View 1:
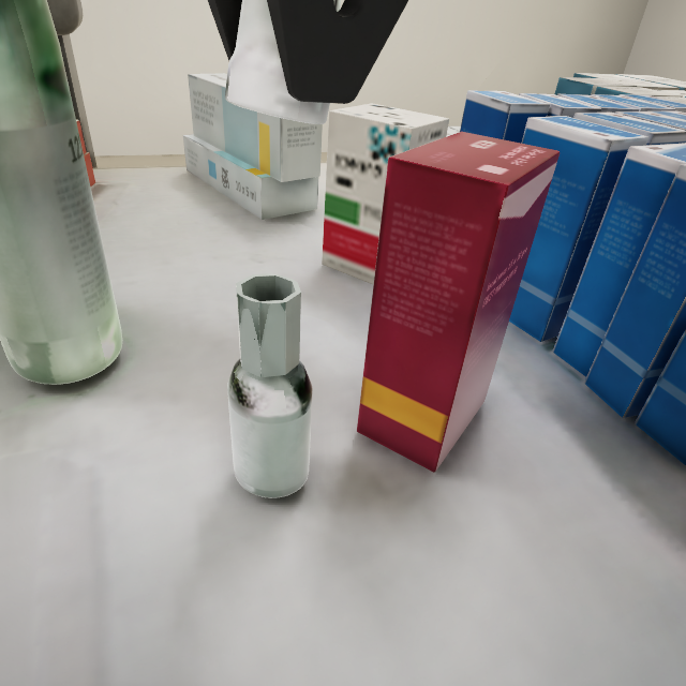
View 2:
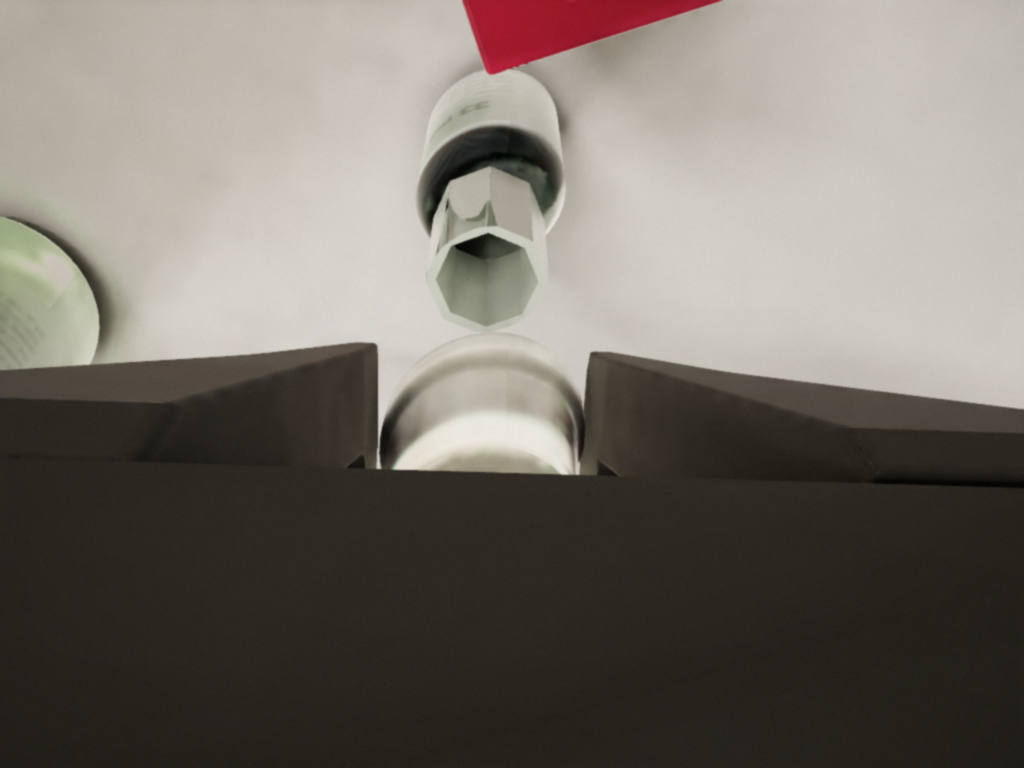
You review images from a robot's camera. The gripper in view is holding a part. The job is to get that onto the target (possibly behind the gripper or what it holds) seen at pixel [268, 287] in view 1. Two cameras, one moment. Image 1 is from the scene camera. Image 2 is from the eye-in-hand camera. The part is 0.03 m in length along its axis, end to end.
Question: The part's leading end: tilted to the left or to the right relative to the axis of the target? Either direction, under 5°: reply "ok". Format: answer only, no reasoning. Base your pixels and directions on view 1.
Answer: Left
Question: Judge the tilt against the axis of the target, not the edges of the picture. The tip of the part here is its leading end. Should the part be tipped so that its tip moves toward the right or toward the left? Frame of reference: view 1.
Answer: Its tip should move toward the right.
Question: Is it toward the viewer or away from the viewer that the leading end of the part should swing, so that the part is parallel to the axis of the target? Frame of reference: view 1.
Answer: Away
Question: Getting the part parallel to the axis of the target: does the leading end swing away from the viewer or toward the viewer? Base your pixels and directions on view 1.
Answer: Away
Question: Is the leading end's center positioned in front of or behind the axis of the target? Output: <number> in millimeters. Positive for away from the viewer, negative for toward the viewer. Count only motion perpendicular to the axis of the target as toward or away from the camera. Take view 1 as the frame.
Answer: 1
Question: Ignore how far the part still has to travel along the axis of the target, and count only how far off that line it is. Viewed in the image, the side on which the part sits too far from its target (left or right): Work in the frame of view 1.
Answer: Right
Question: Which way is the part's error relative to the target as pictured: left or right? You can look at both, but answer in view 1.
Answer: Right
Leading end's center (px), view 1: (275, 112)
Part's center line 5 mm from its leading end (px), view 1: (279, 87)
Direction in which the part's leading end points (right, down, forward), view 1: [-0.22, 0.86, 0.46]
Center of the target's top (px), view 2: (487, 280)
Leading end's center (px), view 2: (483, 419)
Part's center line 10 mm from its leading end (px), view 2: (481, 453)
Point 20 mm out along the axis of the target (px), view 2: (485, 346)
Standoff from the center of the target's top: 42 mm
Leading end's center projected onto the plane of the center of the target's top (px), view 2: (487, 263)
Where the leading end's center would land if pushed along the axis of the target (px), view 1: (277, 285)
